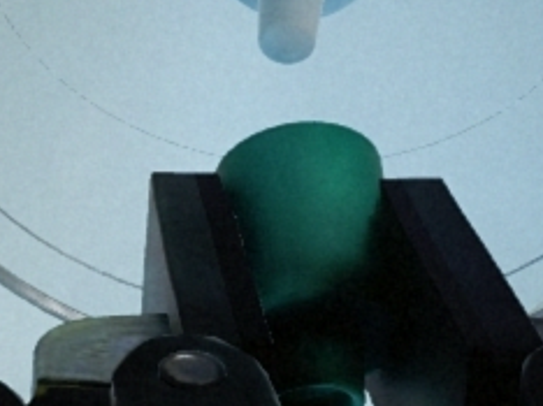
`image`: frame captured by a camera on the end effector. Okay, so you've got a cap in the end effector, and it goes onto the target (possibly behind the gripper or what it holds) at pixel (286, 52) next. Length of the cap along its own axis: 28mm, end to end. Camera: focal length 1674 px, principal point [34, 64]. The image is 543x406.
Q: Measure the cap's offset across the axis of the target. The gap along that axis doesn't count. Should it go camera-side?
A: Yes.
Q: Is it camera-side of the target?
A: No.
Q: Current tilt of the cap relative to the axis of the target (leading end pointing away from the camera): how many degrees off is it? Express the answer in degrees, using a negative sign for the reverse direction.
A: -10
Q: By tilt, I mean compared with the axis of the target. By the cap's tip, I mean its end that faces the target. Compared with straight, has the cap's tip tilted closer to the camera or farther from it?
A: Closer to the camera.
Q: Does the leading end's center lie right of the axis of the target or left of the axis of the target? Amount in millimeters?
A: right, 1.8 mm
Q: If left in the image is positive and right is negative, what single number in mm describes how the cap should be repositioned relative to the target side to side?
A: +1.8 mm
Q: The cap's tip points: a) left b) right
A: a
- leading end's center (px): [295, 168]
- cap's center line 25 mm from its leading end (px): [309, 385]
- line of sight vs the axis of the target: 41 degrees
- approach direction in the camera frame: [0.16, -0.65, 0.74]
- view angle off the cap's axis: 54 degrees
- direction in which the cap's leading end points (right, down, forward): [0.04, -0.77, 0.63]
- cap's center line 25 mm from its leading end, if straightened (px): [282, 358]
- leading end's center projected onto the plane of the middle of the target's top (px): [299, 107]
